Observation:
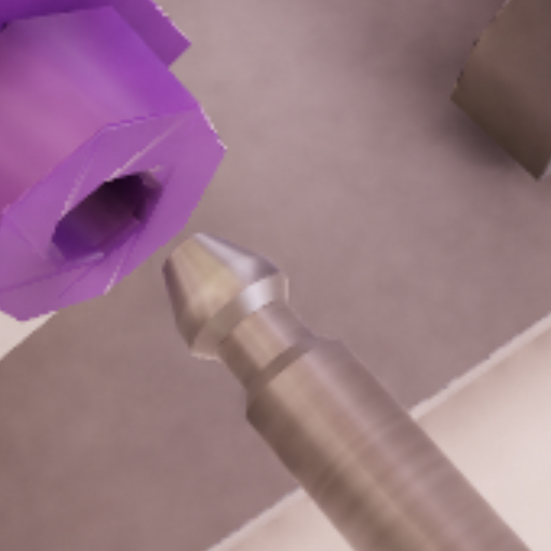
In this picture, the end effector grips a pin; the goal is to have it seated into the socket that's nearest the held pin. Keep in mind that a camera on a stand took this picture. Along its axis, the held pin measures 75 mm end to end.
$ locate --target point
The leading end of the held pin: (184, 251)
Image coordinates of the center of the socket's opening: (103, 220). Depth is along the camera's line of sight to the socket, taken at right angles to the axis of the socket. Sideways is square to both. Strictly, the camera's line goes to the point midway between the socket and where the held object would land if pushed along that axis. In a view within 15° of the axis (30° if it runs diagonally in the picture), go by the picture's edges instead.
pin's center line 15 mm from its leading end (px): (327, 419)
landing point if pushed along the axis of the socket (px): (116, 169)
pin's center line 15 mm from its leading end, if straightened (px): (327, 420)
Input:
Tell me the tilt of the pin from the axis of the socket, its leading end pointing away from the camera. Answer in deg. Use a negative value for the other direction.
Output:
+1.6
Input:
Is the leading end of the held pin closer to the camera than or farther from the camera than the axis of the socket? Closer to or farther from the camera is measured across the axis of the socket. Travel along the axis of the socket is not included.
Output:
closer
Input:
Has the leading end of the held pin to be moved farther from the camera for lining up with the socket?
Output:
yes
